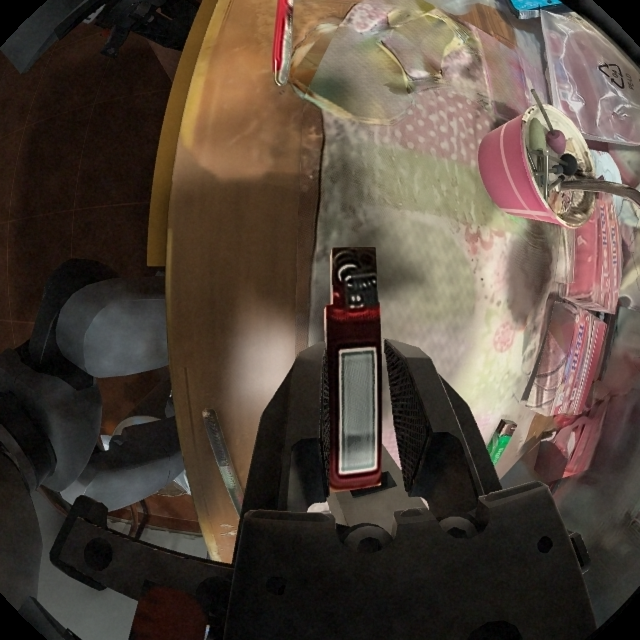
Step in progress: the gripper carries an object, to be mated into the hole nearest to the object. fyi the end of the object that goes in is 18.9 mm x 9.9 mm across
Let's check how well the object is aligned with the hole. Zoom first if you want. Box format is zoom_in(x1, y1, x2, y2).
zoom_in(160, 260, 510, 610)
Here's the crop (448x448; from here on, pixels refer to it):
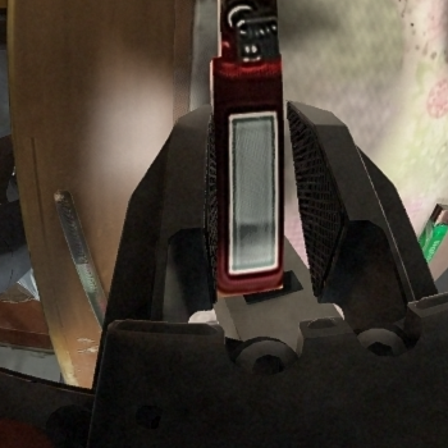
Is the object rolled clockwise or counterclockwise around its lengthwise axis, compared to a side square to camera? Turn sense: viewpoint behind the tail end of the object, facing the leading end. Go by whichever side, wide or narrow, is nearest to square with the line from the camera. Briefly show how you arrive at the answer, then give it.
Across its leading end, its midline runs from (215, 292) to (279, 285)
Square to the camera, that would run from (215, 289) to (280, 288)
So it's rolled about 10° counterclockwise
=> Counterclockwise
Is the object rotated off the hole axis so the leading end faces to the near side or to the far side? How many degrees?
20° to the near side
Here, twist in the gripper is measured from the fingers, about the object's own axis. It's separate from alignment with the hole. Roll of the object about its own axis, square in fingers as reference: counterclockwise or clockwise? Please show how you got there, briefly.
Across its leading end, its midline runs from (215, 292) to (279, 285)
Square in the fingers, that would run from (214, 290) to (280, 287)
So it's rolled about 7° counterclockwise
=> Counterclockwise
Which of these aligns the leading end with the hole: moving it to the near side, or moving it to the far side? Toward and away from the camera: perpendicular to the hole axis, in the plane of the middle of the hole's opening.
Far side
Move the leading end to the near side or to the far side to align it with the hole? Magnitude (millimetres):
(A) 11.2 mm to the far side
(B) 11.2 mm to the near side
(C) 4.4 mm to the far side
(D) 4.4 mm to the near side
A
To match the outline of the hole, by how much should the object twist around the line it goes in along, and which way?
Anticlockwise, 7°.
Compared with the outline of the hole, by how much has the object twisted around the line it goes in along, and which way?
Clockwise, 7°.
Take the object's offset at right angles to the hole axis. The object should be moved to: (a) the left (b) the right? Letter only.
b
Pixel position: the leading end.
(247, 289)
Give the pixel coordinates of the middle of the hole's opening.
(270, 287)
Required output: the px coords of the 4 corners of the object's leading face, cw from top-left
(213, 285), (275, 279), (283, 292), (216, 299)
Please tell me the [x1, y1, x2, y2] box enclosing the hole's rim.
[237, 269, 304, 305]
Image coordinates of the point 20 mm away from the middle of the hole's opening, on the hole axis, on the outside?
(271, 242)
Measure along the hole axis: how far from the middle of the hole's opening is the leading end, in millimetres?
10.9 mm
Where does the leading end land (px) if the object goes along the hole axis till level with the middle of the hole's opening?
(248, 312)
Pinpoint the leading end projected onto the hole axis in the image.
(271, 263)
